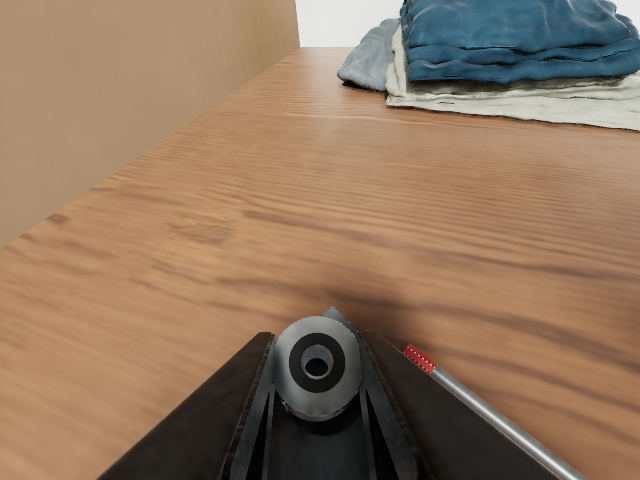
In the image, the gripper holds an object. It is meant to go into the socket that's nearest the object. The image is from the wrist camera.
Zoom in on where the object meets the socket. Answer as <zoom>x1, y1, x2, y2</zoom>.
<zoom>210, 280, 410, 480</zoom>
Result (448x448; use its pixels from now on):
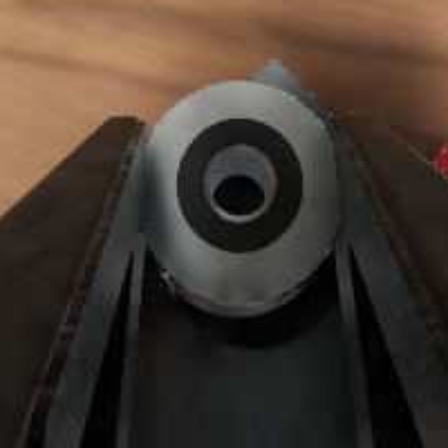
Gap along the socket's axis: 6.5 mm
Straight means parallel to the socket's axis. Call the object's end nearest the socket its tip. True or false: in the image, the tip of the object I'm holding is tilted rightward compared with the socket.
False
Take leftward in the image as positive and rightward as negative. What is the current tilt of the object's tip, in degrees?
4°
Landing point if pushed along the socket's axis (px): (241, 217)
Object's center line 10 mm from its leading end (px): (239, 188)
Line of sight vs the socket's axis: 16 deg
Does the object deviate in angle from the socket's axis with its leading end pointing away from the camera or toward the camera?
Away
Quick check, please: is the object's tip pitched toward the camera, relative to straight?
No
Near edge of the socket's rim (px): (280, 344)
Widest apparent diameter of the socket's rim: 209 px
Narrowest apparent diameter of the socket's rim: 189 px
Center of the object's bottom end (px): (238, 204)
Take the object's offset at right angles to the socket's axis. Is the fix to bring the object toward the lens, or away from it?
Toward the lens, 2.8 mm.
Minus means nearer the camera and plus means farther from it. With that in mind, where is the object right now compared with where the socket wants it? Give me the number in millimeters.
+2.8 mm
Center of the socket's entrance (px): (255, 233)
